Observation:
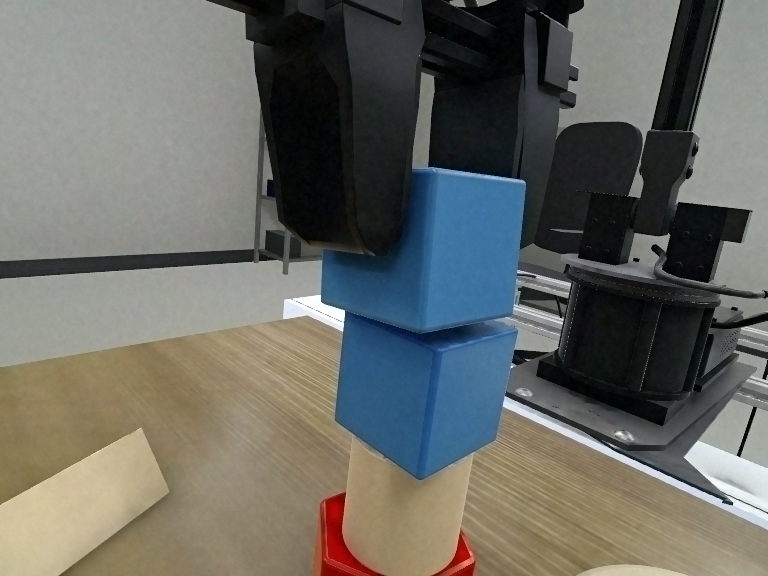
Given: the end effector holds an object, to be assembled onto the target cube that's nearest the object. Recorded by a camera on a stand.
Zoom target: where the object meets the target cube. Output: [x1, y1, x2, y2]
[230, 120, 550, 440]
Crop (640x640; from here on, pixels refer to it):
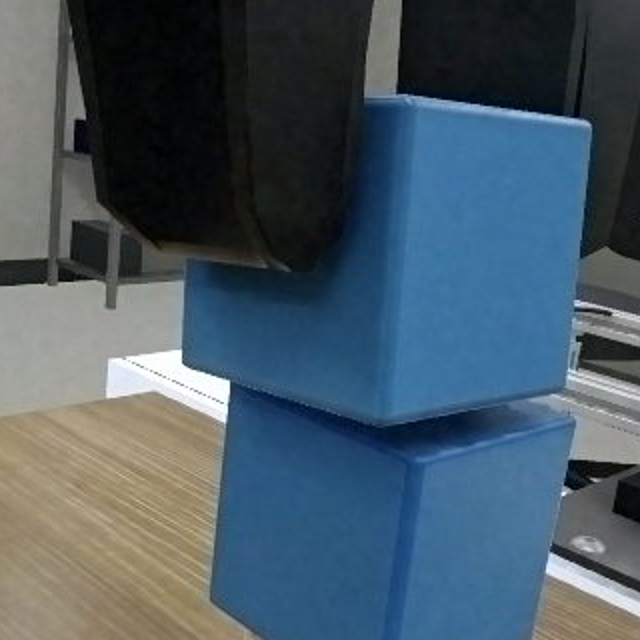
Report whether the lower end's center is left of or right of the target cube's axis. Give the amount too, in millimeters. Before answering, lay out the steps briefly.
Lower end at (372, 380), target cube at (403, 396)
Gap along the axis ≈ 2.6 mm
Pushed straight on, it lands at (369, 403)
Its miss has a component of 32.5 px left
Scale that way ≈ 9.08 px/mm
Offset = 32.5 / 9.08 = 3.6 mm
Answer: Left, 3.6 mm
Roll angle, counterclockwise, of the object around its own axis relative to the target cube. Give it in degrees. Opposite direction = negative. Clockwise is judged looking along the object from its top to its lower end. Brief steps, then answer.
Across its lower end, its midline runs from (280, 356) to (485, 411)
Matched to the target cube, that would run from (277, 356) to (487, 410)
So it's rolled about 1° clockwise
Answer: -1
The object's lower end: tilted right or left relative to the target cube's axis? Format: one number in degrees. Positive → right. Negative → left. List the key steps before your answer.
Lower end at (372, 380)
20 mm back along its center line: (384, 193)
If it were straight, that would be at (395, 195)
The difference has a component of 11.6 px left
At about 9.66 px/mm, that's 11.6 / 9.66 = 1.2 mm
Its top leans asin(1.2 / 20) = 3° that way, so its lower end points right
Answer: 3
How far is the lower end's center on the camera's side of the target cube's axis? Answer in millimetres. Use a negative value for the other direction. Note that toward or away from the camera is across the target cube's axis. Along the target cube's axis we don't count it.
4.6
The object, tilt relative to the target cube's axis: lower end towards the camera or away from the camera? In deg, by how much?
Towards, 4°
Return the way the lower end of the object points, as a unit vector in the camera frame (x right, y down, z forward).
[-0.06, 0.98, 0.16]
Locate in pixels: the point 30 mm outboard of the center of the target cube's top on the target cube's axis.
(440, 125)
